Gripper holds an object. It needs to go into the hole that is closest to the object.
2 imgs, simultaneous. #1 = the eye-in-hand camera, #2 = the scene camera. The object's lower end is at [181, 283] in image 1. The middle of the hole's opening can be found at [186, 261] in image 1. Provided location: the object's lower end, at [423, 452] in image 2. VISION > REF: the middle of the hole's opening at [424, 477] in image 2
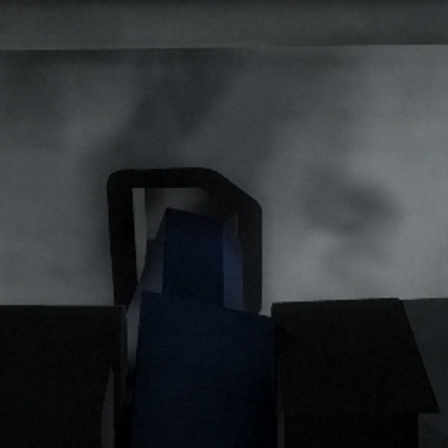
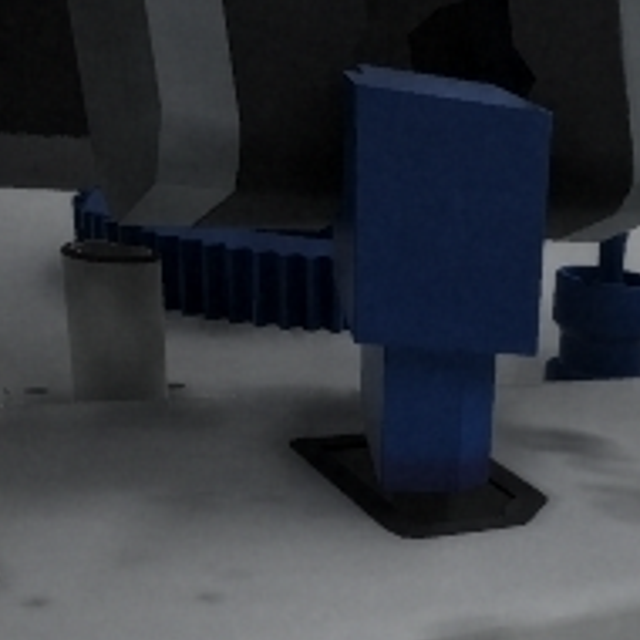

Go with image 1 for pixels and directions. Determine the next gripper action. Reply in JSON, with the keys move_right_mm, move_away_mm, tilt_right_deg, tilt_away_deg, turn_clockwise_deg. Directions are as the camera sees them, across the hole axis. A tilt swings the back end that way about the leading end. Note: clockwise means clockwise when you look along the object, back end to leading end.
{"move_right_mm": 0.4, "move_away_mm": -0.4, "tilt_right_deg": 0, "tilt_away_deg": 0, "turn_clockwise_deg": 0}
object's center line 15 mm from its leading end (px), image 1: [176, 437]
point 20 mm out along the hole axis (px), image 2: [432, 218]
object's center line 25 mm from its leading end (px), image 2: [435, 113]
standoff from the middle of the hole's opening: 2 mm
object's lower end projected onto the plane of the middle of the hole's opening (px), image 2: [422, 479]
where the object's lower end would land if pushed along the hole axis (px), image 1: [182, 264]
